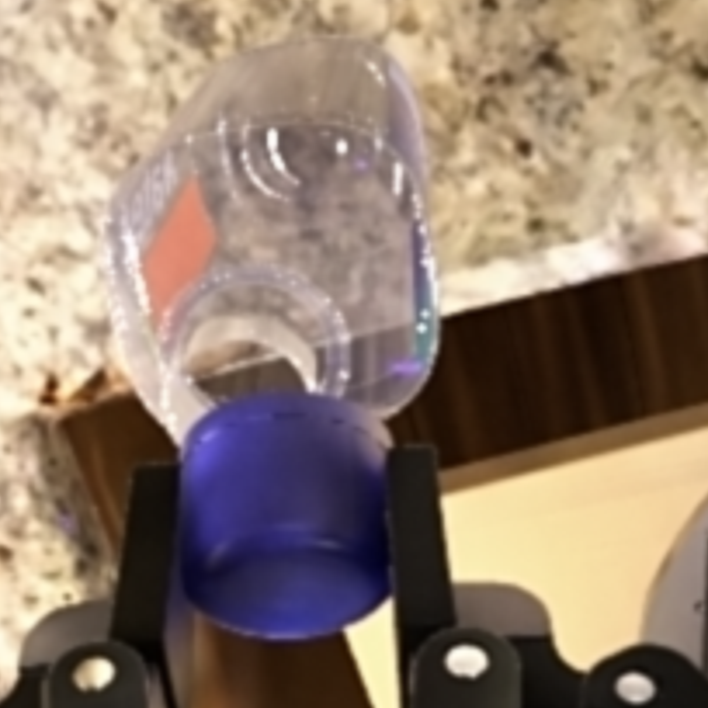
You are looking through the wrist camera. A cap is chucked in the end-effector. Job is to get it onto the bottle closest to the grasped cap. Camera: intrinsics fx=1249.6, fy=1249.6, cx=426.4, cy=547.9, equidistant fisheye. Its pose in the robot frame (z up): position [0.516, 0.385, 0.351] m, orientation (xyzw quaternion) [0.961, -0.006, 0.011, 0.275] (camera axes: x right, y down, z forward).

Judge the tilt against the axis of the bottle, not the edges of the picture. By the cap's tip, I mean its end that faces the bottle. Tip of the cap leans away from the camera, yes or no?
No
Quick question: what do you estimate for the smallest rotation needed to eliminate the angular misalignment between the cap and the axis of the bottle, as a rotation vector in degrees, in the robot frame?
[-29, -3, 0]
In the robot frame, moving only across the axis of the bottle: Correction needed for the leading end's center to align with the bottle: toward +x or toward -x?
-x
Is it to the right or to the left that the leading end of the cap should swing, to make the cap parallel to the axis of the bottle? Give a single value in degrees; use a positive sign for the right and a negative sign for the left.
10
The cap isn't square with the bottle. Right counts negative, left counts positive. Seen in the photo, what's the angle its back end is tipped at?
-10°
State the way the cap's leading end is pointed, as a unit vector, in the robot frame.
[-0.05, 0.48, -0.88]
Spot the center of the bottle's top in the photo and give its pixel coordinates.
(240, 404)
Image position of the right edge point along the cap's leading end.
(391, 459)
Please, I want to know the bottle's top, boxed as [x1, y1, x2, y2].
[161, 329, 321, 475]
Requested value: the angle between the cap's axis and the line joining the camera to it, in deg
56
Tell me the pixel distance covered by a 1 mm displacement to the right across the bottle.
6.4
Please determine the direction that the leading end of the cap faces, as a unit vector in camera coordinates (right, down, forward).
[-0.08, -0.87, 0.49]
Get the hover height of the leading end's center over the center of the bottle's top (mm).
15.6
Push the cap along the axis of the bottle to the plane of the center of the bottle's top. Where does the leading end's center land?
(294, 407)
